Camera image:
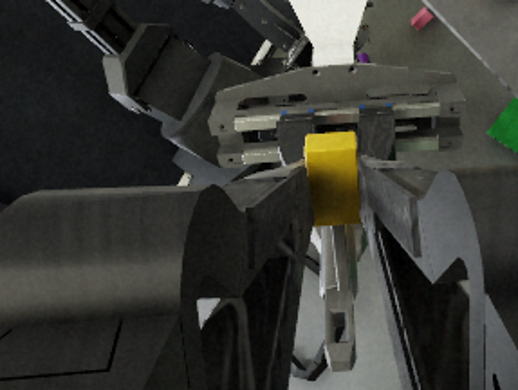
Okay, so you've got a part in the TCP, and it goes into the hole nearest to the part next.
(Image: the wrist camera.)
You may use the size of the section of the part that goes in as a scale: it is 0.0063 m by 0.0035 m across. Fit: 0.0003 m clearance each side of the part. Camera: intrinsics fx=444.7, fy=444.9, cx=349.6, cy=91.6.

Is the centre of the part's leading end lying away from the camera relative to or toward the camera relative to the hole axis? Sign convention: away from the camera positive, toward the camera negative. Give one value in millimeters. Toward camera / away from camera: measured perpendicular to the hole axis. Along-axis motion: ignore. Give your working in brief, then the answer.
Leading end at [344, 286], hole at [339, 325]
Gap along the axis ≈ 19.4 mm
Pushed straight in, it lands at [349, 329]
Its miss has a component of 6.5 px toward the camera
Scale that way ≈ 3.11 px/mm
Offset = 6.5 / 3.11 = 2.1 mm
So: -2.1
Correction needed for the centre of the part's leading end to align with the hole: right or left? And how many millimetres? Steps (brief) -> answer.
Leading end at [344, 286], hole at [339, 325]
Gap along the axis ≈ 19.4 mm
Pushed straight in, it lands at [349, 329]
Its miss has a component of 9.8 px right
Scale that way ≈ 3.32 px/mm
Offset = 9.8 / 3.32 = 3.0 mm
So: left, 3.0 mm
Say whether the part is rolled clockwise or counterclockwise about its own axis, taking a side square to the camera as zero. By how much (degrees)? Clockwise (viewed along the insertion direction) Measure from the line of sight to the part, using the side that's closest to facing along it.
clockwise, 3°
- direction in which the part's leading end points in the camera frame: [0.06, 0.90, 0.43]
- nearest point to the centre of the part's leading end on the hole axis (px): [333, 282]
